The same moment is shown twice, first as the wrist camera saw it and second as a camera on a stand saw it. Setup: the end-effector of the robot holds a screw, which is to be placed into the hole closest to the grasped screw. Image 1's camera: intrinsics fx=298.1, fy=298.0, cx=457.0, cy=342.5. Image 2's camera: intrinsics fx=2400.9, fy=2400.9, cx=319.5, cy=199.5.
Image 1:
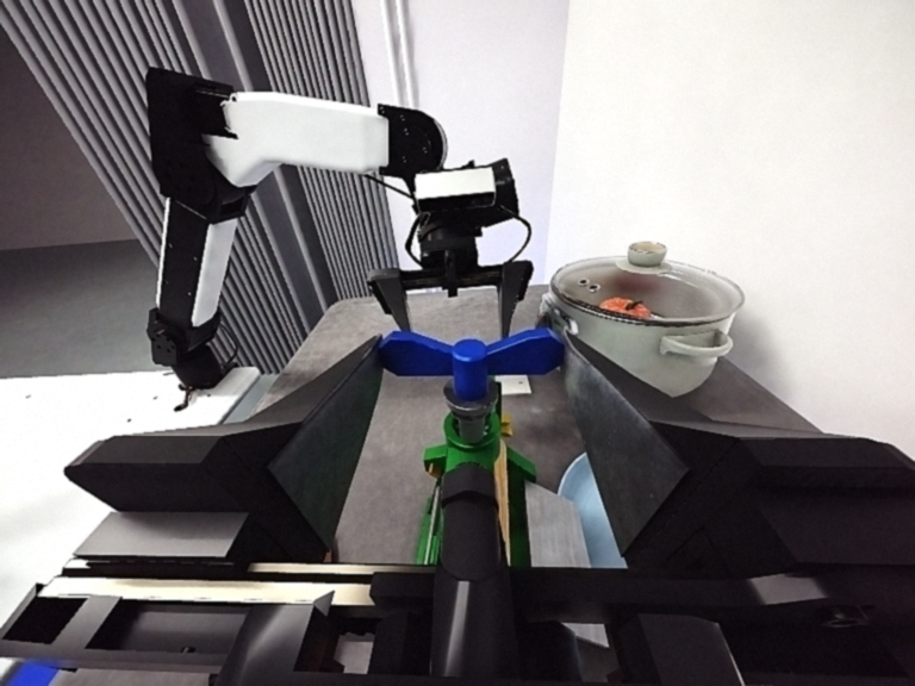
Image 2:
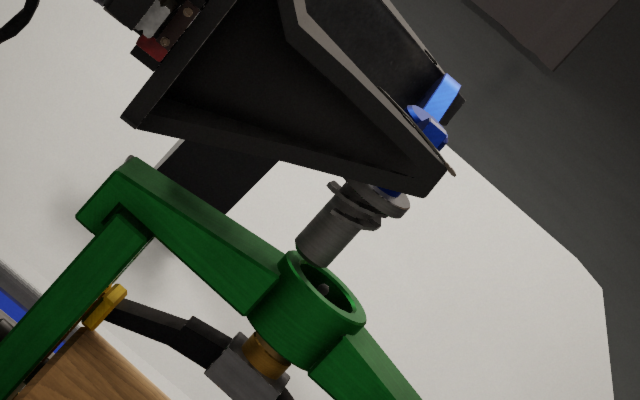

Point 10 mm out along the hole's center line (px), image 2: (351, 261)
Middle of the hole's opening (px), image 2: (327, 286)
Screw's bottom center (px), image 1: (471, 434)
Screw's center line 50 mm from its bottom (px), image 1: (469, 352)
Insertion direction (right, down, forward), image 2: [-0.65, 0.71, 0.25]

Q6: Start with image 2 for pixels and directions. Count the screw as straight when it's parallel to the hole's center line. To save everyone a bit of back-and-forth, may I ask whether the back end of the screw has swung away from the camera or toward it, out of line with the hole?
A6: Toward

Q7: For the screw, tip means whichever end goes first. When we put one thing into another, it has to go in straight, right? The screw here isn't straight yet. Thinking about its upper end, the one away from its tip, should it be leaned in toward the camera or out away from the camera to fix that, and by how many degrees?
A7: Out away from the camera, 1.7 degrees.

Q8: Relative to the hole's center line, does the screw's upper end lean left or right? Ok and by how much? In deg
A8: Left, 0.5°
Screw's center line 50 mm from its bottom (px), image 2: (424, 127)
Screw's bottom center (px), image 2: (307, 256)
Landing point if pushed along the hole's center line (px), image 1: (472, 438)
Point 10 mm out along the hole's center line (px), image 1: (470, 409)
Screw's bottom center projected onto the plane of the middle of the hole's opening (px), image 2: (301, 263)
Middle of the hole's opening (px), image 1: (471, 423)
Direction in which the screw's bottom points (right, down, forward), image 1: [0.04, 0.83, 0.56]
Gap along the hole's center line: 3 mm
